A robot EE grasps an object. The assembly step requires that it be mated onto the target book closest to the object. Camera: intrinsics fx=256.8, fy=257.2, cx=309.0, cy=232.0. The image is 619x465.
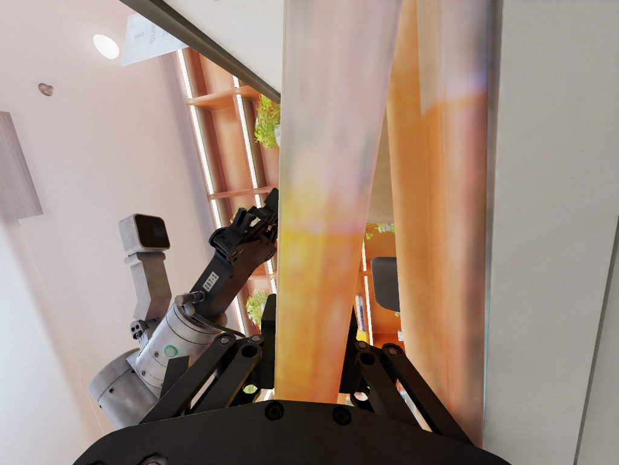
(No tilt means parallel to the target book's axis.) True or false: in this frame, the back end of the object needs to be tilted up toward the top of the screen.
False
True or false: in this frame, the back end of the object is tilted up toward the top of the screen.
True
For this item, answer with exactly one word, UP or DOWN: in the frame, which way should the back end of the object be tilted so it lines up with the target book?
DOWN
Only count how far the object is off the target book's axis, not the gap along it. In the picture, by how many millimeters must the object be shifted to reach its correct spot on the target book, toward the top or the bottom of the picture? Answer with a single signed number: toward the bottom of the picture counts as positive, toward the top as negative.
-7.5 mm
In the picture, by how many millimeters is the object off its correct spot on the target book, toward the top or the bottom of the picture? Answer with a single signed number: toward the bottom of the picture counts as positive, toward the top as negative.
+7.5 mm
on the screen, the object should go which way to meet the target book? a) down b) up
b
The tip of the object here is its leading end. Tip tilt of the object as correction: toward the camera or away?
As correction, the tip should be tilted 16° toward the camera.
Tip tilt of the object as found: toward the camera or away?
As found, the tip is tilted 16° away from the camera.
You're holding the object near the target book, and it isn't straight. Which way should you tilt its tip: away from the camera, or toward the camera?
toward
